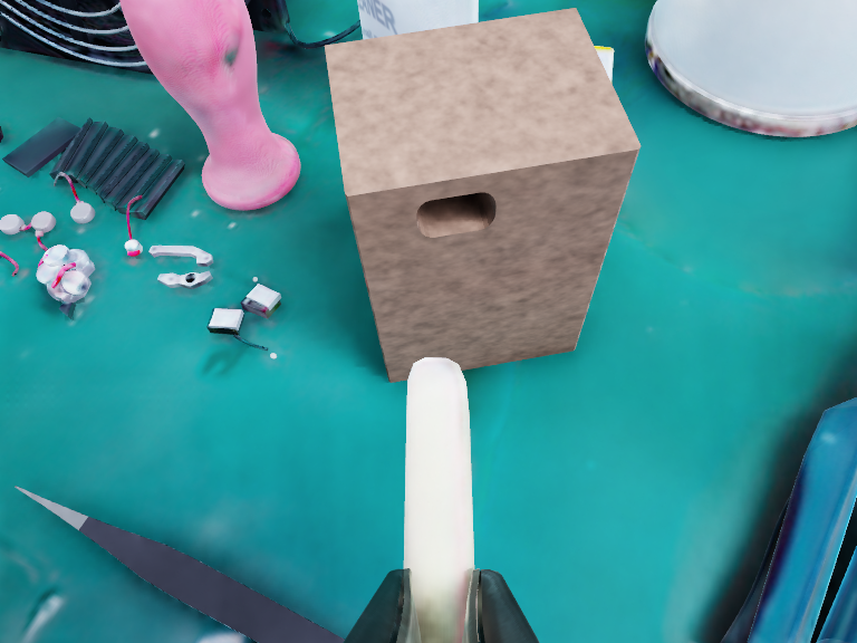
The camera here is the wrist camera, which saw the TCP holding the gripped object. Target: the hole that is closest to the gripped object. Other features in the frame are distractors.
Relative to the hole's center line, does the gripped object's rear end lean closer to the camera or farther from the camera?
Farther

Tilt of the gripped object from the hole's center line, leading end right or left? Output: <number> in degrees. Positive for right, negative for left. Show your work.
Leading end at (436, 359)
30 mm back along its center line: (436, 547)
If it were straight, that would be at (472, 539)
The difference has a component of 39.0 px left
At about 6.65 px/mm, that's 39.0 / 6.65 = 5.9 mm
Its rear end leans asin(5.9 / 30) = 11° that way, so its leading end points right
So: 11

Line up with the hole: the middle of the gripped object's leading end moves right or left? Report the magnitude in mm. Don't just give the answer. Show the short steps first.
Leading end at (436, 359), hole at (456, 215)
Gap along the axis ≈ 28.3 mm
Pushed straight in, it lands at (410, 230)
Its miss has a component of 48.1 px left
Scale that way ≈ 5.25 px/mm
Offset = 48.1 / 5.25 = 9.2 mm
So: Right, 9.2 mm

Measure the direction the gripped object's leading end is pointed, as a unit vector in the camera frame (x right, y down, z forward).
[0.00, -0.94, 0.34]

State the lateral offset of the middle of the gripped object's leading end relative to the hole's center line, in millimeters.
9.2 mm
